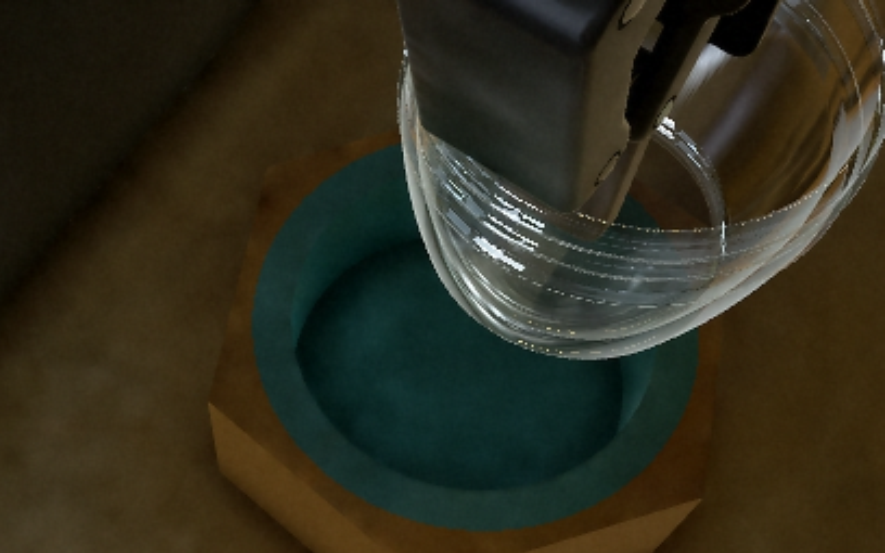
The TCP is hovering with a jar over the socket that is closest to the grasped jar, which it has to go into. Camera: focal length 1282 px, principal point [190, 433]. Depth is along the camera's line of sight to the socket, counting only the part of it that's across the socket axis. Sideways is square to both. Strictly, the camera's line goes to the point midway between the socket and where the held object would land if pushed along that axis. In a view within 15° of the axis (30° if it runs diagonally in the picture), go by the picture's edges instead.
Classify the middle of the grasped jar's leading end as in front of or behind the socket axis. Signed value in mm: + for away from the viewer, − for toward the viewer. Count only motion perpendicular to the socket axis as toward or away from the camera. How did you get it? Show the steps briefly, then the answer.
Leading end at [572, 230], socket at [471, 320]
Gap along the axis ≈ 12.2 mm
Pushed straight in, it lands at [561, 257]
Its miss has a component of 85.9 px away from the viewer
Scale that way ≈ 3.89 px/mm
Offset = 85.9 / 3.89 = 22.1 mm
Answer: 22.1

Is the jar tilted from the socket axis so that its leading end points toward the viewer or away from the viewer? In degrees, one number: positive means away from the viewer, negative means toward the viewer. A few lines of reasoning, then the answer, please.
If it were straight, the jar would be seen about 32° from end-on
It's seen about 34° from end-on
Its rear end leans 34 - 32 = 2° away from the viewer, so its leading end points toward the viewer
Answer: -2

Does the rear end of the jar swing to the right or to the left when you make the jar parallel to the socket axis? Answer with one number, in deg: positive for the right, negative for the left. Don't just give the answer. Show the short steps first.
Leading end at [572, 230]
50 mm back along its center line: [632, 88]
If it were straight, that would be at [625, 92]
The difference has a component of 5.0 px to the right
At about 5.56 px/mm, that's 5.0 / 5.56 = 0.9 mm
Its rear end leans asin(0.9 / 50) = 1° that way, so its leading end points to the left
Answer: -1
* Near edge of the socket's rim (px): [415, 479]
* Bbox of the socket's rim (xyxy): [292, 166, 656, 490]
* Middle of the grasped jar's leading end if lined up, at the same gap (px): [479, 295]
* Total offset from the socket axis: 26.4 mm
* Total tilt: 2 degrees
